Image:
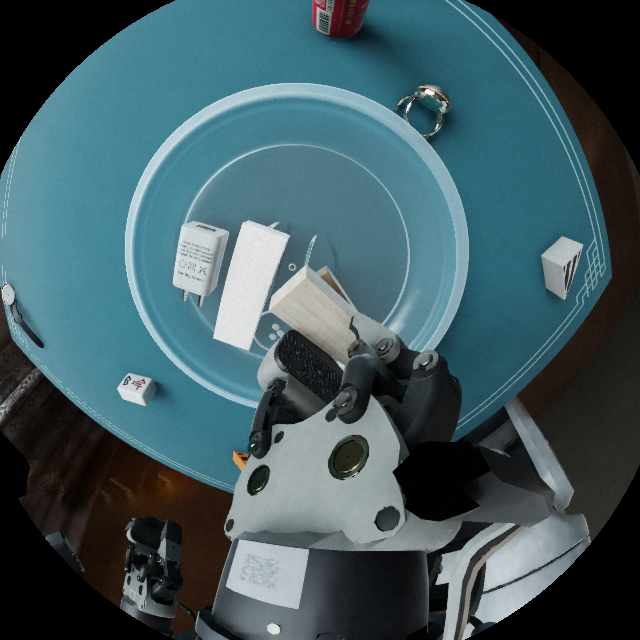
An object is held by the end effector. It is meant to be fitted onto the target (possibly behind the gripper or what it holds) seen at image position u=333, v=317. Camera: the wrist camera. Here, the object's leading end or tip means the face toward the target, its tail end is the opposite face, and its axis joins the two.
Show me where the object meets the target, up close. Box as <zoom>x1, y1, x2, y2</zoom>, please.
<zoom>220, 210, 430, 420</zoom>
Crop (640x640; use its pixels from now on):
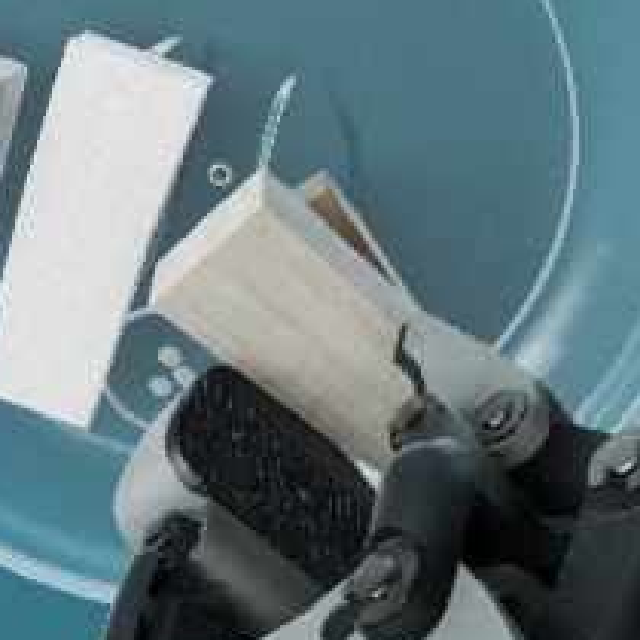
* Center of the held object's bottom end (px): (362, 346)
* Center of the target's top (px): (346, 326)
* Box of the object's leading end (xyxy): [156, 164, 526, 473]
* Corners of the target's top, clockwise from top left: (212, 259), (328, 184), (464, 386), (360, 443)
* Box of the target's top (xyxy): [212, 184, 464, 443]
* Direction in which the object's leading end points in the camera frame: [-0.04, -0.62, 0.78]
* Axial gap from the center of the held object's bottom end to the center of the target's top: 8.4 mm
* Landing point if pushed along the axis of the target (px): (359, 327)
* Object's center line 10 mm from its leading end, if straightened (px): (366, 371)

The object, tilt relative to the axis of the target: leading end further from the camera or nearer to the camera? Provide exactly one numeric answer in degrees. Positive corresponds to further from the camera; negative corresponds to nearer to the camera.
-8.5

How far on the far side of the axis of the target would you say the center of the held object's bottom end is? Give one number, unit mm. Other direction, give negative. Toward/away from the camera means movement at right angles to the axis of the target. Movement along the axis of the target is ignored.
0.7

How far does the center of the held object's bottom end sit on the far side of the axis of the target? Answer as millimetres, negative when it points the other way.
0.7

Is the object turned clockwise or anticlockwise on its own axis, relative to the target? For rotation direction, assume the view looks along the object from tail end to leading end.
Anticlockwise

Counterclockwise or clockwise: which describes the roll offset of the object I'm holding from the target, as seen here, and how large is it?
Counterclockwise, 9.7°.
